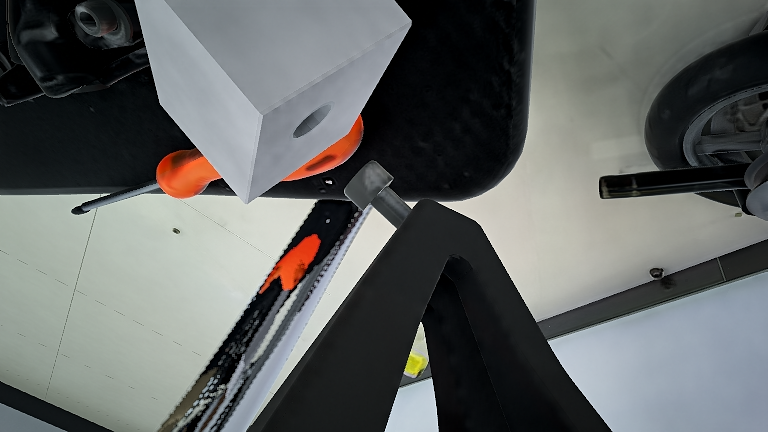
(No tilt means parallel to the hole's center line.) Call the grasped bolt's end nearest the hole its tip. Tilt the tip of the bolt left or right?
Right
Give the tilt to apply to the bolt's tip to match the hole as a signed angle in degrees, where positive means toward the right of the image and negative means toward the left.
+7.1°
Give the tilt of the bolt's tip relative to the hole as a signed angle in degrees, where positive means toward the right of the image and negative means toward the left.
-7.1°
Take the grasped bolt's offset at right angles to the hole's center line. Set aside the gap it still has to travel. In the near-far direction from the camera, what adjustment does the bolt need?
Move it nearer the camera.
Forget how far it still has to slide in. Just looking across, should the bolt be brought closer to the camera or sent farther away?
closer
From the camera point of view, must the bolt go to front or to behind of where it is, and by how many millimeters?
To front, 3 mm
